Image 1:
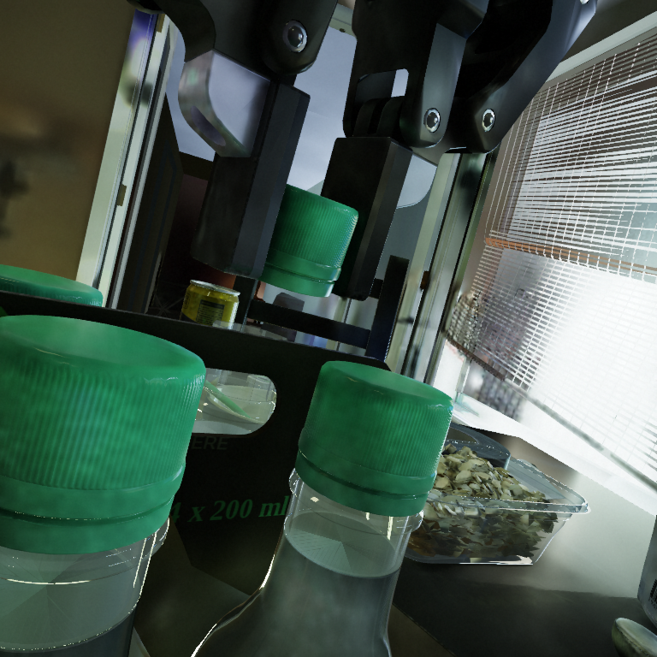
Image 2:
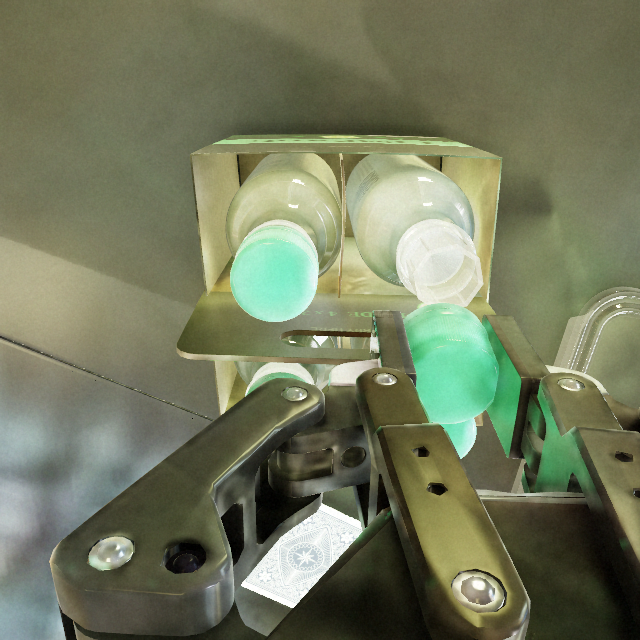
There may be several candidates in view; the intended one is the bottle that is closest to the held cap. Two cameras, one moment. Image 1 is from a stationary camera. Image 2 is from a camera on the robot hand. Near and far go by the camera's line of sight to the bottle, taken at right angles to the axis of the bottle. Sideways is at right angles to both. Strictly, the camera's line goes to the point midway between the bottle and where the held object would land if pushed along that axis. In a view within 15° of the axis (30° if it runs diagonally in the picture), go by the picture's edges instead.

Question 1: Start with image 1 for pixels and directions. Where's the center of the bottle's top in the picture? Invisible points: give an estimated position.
[251, 330]

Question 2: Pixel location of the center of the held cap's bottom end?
[279, 277]

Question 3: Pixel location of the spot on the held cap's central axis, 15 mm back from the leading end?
[299, 216]

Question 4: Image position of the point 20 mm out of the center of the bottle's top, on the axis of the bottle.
[270, 257]

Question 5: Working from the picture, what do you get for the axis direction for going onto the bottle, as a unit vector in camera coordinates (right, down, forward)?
[-0.26, 0.96, 0.08]

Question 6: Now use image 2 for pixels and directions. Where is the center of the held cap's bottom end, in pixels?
[438, 342]

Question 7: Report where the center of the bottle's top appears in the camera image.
[448, 278]

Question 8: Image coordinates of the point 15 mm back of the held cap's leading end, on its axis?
[446, 373]

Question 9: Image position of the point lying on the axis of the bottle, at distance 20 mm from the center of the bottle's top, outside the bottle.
[463, 301]

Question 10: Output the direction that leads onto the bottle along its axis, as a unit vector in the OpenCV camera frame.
[0.00, -0.36, 0.93]

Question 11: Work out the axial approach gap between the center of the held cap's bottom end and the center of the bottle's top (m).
0.015 m

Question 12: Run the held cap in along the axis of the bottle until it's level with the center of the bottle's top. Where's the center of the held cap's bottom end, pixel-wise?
[429, 322]

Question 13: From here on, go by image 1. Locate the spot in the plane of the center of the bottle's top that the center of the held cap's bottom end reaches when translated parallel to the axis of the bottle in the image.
[262, 341]

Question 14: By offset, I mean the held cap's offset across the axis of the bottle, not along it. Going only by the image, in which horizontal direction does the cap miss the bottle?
Rightward

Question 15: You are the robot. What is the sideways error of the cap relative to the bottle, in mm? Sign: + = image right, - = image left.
+3 mm

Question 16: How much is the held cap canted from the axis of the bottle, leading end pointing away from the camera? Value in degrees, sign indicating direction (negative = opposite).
9

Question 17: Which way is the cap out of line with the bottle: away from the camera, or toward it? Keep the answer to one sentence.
It is out of line toward the camera.

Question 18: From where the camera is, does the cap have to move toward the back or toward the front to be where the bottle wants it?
back

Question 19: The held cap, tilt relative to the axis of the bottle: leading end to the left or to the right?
left

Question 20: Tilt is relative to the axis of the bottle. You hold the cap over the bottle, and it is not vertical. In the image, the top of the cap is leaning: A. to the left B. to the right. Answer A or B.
B
